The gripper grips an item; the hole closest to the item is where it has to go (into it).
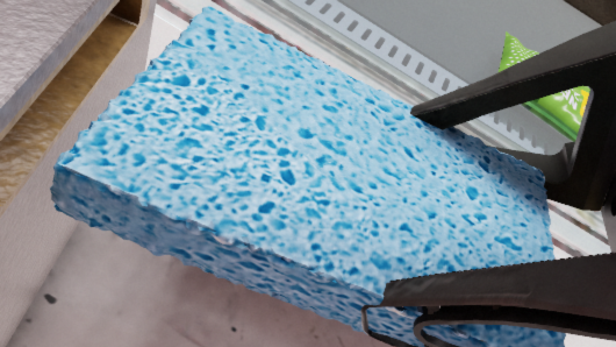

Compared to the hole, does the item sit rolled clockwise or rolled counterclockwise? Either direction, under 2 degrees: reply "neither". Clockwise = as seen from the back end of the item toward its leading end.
neither

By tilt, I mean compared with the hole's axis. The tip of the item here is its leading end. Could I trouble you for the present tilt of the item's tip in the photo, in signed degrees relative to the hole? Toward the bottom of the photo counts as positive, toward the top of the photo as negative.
-3°

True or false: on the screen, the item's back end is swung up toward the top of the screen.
False

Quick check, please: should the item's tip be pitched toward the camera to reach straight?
Yes

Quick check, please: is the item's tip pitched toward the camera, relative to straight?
No

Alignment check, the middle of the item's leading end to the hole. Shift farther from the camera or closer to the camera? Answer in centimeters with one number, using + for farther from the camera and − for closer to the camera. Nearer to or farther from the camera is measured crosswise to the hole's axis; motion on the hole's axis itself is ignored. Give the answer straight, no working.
-0.03

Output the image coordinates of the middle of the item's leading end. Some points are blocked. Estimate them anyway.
[138, 89]

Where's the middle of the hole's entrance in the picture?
[85, 70]

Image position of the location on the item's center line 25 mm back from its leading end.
[232, 131]

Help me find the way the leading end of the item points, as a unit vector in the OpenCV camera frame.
[-0.90, -0.40, -0.19]

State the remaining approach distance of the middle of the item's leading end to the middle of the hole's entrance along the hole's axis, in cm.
1.24 cm

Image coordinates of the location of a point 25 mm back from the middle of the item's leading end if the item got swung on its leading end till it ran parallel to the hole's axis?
[235, 126]

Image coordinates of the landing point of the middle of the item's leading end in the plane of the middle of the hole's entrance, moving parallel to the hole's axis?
[86, 69]

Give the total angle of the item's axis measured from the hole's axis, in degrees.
7
